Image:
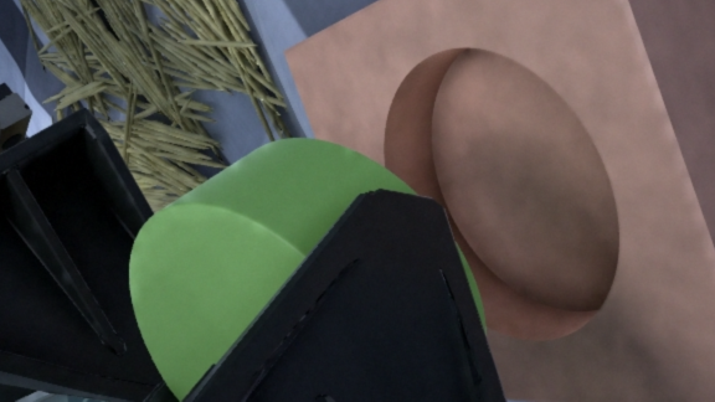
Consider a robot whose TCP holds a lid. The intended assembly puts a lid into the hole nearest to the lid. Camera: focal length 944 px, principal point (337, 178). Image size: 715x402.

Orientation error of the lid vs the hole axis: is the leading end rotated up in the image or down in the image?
up
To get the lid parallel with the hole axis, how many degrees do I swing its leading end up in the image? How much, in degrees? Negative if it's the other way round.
-11
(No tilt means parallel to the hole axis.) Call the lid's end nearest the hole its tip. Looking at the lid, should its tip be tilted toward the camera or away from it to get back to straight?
toward
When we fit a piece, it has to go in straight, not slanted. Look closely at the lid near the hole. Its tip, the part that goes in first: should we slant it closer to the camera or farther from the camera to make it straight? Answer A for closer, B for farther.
A
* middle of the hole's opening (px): (488, 198)
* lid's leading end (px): (344, 283)
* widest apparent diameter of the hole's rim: 311 px
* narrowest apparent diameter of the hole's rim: 210 px
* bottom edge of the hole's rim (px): (558, 338)
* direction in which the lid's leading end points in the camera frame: [0.59, -0.44, 0.68]
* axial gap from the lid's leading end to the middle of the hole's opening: 34.2 mm
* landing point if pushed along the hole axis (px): (493, 209)
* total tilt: 14°
